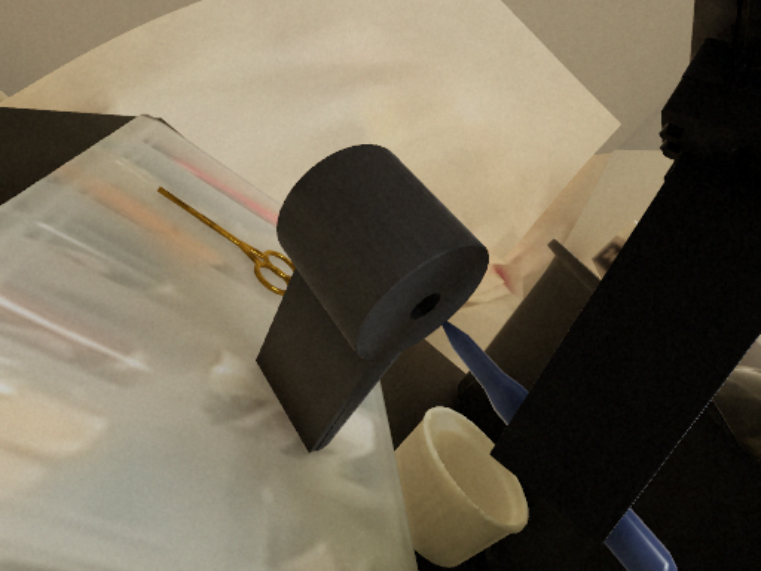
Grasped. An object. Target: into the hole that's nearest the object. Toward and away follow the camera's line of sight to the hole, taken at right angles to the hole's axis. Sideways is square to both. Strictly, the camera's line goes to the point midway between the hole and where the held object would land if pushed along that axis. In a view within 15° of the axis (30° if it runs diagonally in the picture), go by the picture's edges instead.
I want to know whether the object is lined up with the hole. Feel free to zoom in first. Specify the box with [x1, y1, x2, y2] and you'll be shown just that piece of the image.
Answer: [380, 270, 560, 450]
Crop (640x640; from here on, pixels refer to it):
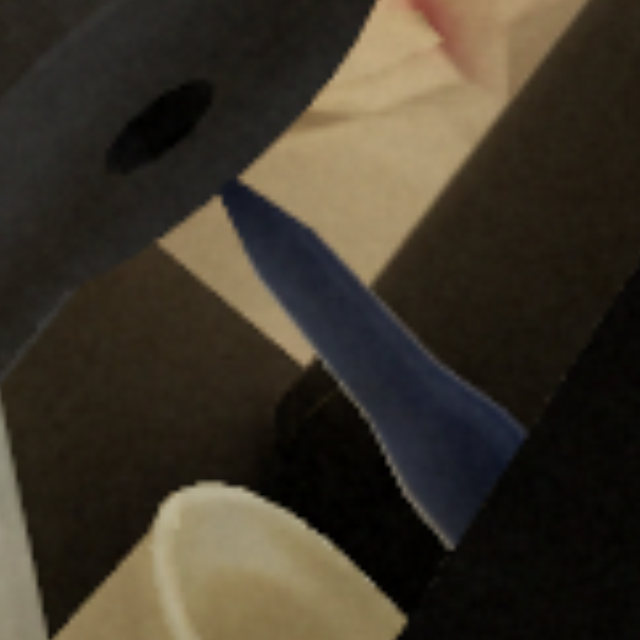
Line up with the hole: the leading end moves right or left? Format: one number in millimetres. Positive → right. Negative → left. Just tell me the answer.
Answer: -1
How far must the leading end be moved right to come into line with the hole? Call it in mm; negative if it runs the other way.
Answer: -1
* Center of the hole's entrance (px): [159, 128]
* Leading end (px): [227, 185]
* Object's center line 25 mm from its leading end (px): [436, 430]
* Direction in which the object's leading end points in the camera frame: [-0.58, -0.71, 0.41]
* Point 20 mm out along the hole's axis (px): [312, 310]
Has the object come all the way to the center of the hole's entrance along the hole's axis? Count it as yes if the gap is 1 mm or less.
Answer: No
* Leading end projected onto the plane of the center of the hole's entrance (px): [168, 115]
